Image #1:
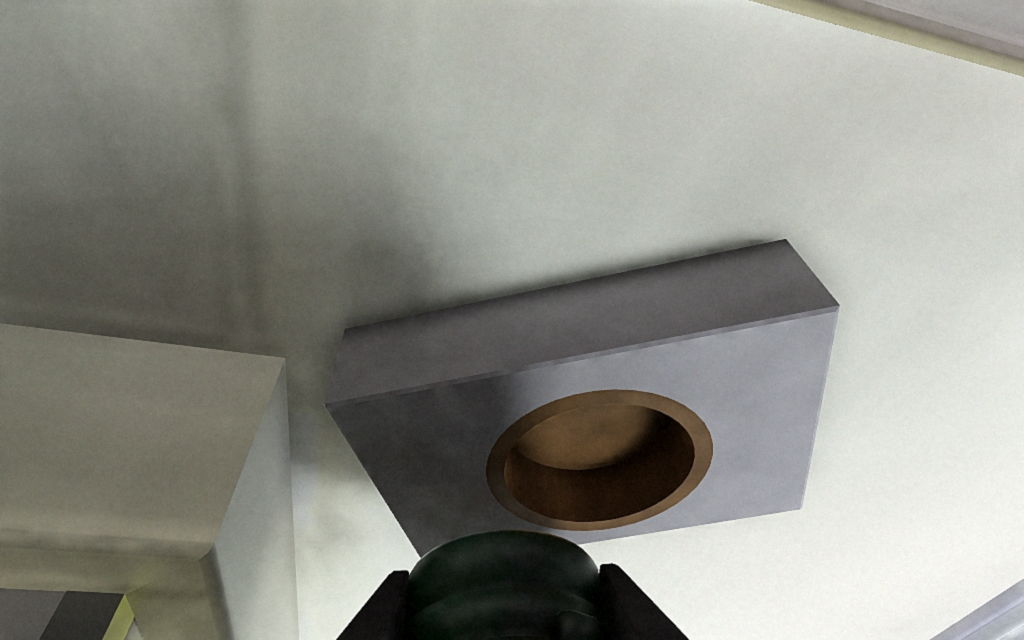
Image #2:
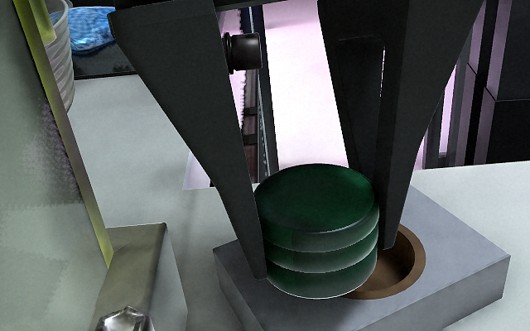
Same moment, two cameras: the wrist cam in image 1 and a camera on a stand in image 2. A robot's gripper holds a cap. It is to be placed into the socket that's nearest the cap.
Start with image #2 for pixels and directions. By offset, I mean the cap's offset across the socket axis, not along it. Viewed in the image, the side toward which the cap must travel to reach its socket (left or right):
Right

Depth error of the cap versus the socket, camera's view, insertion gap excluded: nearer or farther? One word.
nearer
